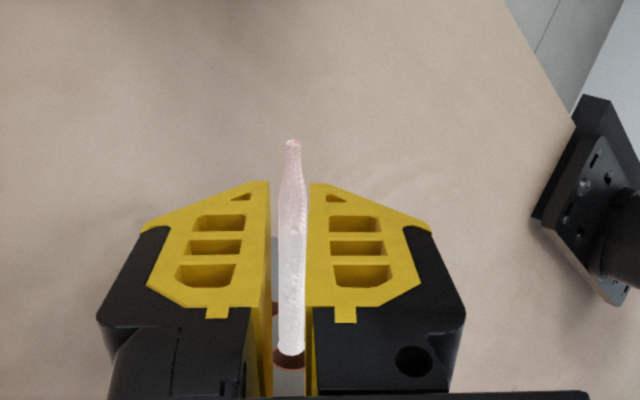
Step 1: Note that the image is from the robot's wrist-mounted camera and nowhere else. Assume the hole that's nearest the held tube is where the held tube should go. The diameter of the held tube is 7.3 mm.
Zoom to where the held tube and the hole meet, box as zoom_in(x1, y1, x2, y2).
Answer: zoom_in(190, 200, 390, 400)
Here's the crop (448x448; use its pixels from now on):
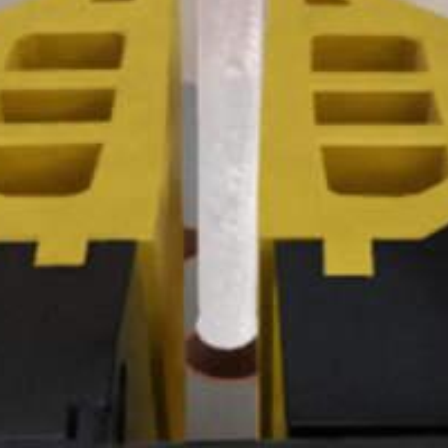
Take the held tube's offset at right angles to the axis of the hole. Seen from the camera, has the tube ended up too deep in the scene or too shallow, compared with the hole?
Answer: Too shallow
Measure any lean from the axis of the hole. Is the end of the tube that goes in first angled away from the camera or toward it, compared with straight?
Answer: away
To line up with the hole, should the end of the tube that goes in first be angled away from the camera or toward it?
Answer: toward
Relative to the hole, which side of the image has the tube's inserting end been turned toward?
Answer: Right
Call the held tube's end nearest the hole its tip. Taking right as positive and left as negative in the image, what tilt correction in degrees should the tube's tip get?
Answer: -3.6°
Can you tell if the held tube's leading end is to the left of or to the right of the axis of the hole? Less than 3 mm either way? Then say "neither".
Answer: neither
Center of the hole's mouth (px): [225, 353]
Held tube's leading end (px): [227, 327]
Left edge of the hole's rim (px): [181, 349]
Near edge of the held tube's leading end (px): [225, 348]
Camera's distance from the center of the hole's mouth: 21.2 cm
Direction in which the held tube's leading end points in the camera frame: [-0.03, 0.84, 0.54]
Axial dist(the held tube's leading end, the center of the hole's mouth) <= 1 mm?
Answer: No
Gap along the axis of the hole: 5.1 mm
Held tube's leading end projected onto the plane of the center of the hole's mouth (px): [223, 362]
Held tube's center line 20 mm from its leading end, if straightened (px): [241, 179]
